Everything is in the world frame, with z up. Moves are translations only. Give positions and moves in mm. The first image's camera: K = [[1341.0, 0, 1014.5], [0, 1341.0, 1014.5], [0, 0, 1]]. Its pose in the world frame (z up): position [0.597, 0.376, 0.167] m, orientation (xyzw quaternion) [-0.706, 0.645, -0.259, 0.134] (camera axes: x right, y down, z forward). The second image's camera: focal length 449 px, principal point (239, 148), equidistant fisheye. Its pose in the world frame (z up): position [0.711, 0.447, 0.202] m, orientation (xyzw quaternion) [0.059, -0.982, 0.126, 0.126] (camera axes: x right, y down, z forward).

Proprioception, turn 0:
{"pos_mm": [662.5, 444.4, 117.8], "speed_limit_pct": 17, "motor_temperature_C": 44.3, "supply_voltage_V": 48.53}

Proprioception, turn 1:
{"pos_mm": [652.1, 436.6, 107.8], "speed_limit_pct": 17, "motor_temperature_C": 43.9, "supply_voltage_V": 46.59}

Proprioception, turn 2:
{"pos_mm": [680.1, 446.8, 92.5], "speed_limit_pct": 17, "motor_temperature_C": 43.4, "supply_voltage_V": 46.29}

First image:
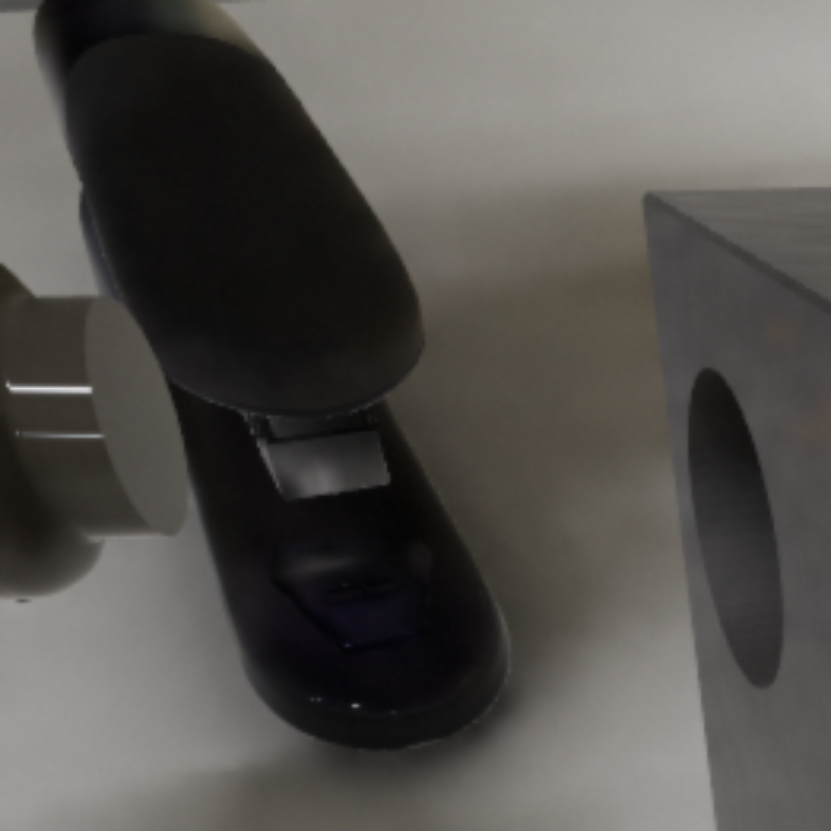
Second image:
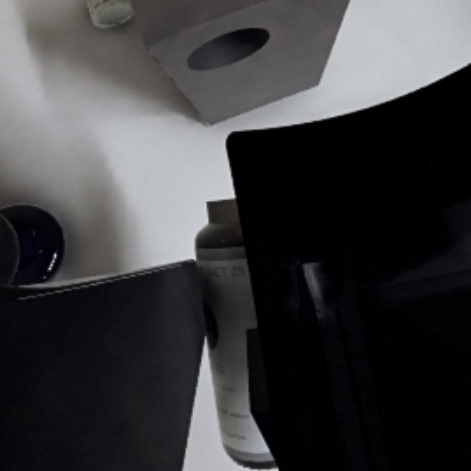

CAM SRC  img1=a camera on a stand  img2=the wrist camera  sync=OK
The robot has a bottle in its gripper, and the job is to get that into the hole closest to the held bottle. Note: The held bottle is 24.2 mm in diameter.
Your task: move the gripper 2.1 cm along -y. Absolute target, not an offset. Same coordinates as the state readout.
[680.1, 425.8, 92.5]
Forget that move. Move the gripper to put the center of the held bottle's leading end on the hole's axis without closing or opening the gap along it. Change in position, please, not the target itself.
[-12.3, -6.0, -5.1]
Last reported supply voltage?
46.29 V
